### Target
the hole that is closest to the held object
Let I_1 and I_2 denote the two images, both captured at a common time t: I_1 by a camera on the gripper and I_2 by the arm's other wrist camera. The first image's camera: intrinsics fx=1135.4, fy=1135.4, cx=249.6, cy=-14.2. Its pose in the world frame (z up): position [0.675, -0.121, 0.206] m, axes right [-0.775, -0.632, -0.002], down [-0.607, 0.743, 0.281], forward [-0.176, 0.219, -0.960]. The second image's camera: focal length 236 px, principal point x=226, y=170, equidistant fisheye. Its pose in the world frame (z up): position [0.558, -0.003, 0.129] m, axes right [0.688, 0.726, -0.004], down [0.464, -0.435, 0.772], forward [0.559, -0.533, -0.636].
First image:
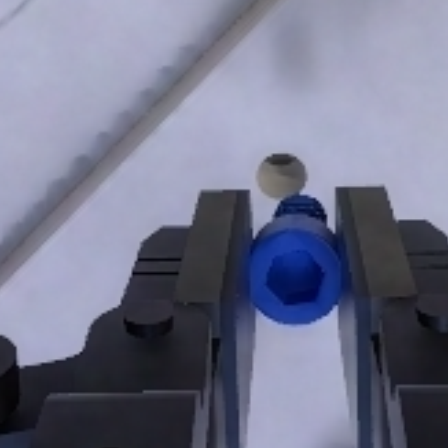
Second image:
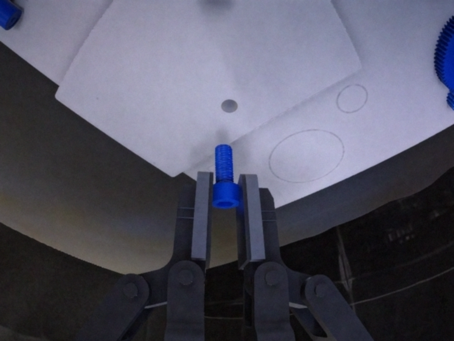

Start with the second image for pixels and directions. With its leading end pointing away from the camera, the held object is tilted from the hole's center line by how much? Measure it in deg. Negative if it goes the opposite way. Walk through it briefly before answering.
If it were straight, the held object would be seen about 45° from end-on
It's seen about 58° from end-on
Its tail end leans 58 - 45 = 13° away from the camera, so its leading end points towards the camera
Answer: -13
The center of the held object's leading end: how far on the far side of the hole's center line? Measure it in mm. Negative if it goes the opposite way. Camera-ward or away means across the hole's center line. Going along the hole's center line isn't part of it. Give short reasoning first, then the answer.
The second image: leading end at x=223, y=148, hole at x=229, y=106
The first image: leading end at x=300, y=219, hole at x=281, y=176
Let g be the gap along the axis, d the offset away from the second image's camera, and s the offset to the right in the second image
s ≈ -2.9 mm
In the second image it looks 20.5 mm out along the axis: 0.57 g + 0.82 d + 0.02 s = 20.5
In the first image it looks 6.6 mm out along the axis: 0.44 g - 0.9 d + 0.06 s = 6.6
Solving: g = 27.5 mm, d = 5.9 mm
Answer: +5.9
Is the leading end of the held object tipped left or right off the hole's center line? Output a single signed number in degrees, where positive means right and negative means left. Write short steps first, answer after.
Leading end at x=223, y=148
20 mm back along its center line: x=225, y=186
If it were straight, that would be at x=222, y=181
The difference has a component of 2.1 px right
At about 2.27 px/mm, that's 2.1 / 2.27 = 0.9 mm
Its tail end leans asin(0.9 / 20) = 3° that way, so its leading end points left
Answer: -3
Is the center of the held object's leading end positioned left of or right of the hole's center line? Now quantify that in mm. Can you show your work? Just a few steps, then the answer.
Leading end at x=223, y=148, hole at x=229, y=106
Gap along the axis ≈ 27.5 mm
Pushed straight in, it lands at x=224, y=114
Its miss has a component of 5.1 px left
Scale that way ≈ 1.78 px/mm
Offset = 5.1 / 1.78 = 2.9 mm
Answer: left, 2.9 mm
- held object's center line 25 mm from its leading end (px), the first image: x=294, y=271
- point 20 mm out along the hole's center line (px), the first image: x=284, y=231
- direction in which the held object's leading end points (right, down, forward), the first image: [0.07, -0.07, 0.99]
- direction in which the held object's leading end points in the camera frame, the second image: [-0.04, -0.89, 0.45]
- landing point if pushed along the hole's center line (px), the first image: x=294, y=145
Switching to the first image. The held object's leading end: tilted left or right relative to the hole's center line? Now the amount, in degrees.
right, 3 degrees
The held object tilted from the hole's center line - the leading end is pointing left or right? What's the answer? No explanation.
right
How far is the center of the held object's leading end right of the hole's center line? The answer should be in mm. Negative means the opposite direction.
+2.6
